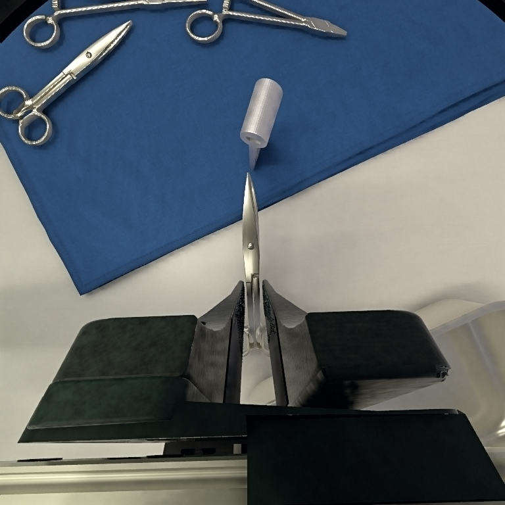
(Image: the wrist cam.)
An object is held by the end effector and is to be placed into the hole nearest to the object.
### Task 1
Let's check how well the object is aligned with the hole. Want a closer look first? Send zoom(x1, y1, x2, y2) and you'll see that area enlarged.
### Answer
zoom(190, 110, 310, 230)
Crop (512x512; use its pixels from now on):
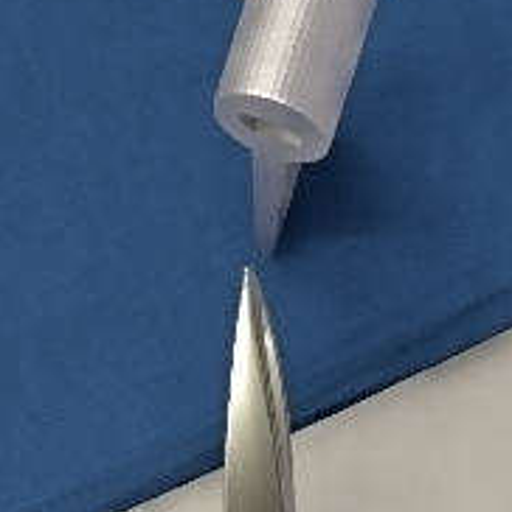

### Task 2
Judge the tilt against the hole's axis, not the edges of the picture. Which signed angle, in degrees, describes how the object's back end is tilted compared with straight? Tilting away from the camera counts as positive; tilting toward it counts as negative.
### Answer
+11°

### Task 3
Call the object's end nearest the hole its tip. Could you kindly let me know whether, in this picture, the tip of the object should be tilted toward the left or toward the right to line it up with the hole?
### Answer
The tip should be tilted toward the right.

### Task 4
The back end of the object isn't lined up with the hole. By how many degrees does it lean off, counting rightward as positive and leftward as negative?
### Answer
+21°

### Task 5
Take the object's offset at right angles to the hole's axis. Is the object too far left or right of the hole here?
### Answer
right

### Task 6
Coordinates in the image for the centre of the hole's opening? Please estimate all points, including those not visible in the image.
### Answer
(270, 129)

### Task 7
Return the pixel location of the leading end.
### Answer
(249, 266)

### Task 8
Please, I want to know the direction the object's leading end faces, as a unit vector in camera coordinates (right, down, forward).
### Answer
[-0.04, -0.96, -0.27]

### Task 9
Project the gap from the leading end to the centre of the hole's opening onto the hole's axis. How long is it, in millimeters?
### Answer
19.4 mm

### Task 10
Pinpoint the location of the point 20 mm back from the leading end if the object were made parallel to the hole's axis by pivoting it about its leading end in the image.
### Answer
(207, 397)

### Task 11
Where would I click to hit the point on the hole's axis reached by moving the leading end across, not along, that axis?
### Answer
(229, 259)

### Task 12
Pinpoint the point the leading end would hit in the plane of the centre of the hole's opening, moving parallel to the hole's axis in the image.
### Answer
(290, 136)

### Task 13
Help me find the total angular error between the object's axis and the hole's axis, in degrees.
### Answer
24
